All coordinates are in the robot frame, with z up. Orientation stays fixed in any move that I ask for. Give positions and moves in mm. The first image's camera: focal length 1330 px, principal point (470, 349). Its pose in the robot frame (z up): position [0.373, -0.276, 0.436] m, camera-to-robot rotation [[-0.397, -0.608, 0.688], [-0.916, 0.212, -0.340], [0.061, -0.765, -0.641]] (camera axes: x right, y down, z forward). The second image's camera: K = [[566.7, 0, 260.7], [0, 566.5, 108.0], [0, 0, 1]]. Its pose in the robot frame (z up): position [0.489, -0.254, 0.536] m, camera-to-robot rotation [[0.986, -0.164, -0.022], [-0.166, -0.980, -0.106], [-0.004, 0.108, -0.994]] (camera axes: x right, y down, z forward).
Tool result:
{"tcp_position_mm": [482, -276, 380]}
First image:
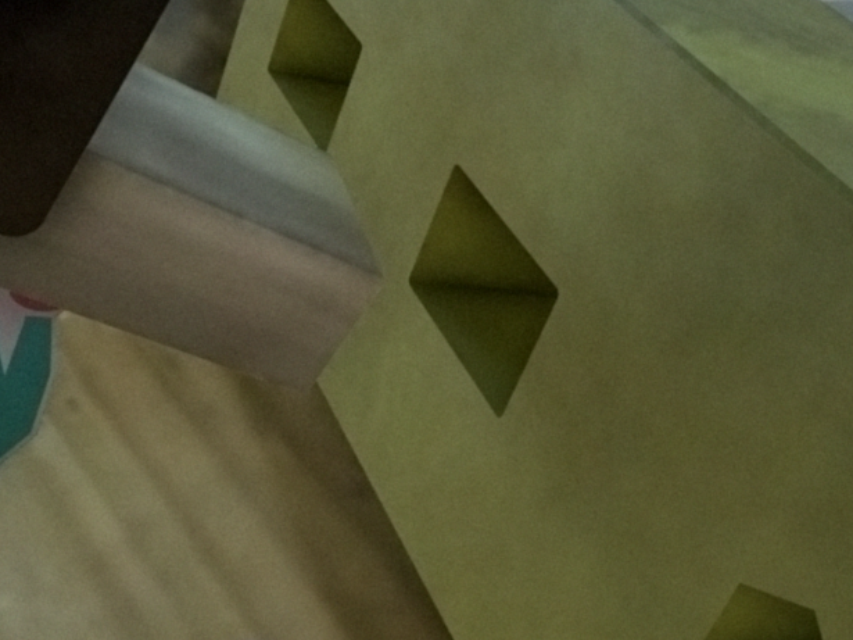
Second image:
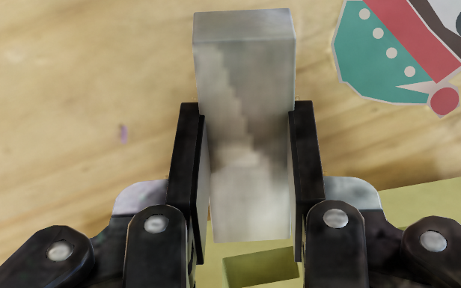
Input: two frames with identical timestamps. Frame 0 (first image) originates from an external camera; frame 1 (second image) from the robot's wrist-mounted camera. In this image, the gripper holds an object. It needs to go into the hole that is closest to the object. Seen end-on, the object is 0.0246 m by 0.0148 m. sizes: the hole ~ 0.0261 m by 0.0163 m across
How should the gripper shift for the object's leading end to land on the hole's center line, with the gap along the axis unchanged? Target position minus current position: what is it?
[0, 0, 0]

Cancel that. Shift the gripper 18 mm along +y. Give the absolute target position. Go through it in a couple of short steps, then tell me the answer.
Now at [482, -276, 380]
Move by [0, 18, 0]
x: 482 + 0 = 482
y: -276 + 18 = -258
z: 380 + 0 = 380
Final answer: [482, -258, 380]
